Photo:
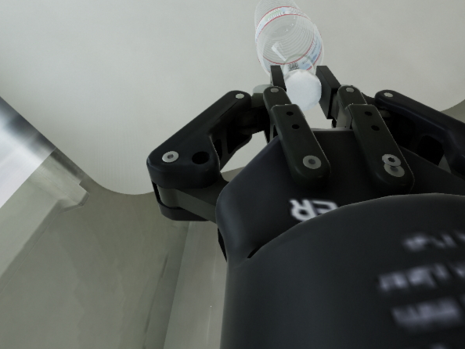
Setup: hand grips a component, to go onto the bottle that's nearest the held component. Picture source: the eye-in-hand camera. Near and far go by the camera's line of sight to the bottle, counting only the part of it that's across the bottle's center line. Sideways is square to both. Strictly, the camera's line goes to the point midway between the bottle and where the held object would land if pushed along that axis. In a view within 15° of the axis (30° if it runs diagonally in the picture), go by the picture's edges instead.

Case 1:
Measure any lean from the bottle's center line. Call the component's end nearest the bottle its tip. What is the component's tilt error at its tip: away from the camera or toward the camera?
The tip is off by 25° away from the camera.
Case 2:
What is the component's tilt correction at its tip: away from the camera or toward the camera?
The tip needs 25° toward the camera.
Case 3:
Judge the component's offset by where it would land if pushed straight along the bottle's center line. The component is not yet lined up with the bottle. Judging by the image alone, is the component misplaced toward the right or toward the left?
Toward the left
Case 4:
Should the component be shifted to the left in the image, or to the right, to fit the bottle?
It should be shifted to the right.
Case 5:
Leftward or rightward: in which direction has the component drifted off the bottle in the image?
Leftward
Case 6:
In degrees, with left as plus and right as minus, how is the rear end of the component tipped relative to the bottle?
-9°
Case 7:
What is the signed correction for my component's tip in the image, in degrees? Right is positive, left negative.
9°
